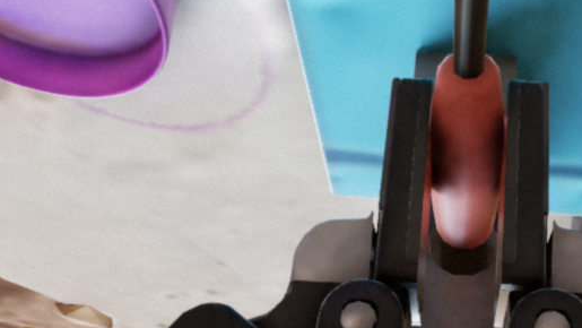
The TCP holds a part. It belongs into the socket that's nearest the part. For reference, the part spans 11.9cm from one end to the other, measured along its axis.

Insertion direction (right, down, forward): [0.00, 0.55, 0.83]
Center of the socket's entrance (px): (463, 243)
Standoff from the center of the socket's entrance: 2.0 mm
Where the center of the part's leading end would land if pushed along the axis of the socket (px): (464, 233)
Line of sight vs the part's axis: 30°
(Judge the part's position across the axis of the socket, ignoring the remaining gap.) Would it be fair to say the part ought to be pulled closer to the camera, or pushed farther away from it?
pulled
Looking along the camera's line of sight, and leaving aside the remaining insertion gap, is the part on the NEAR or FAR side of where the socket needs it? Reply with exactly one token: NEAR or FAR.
FAR
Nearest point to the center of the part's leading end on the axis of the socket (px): (464, 238)
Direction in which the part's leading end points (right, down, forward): [0.00, 0.56, 0.83]
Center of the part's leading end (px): (464, 228)
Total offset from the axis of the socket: 2.4 mm
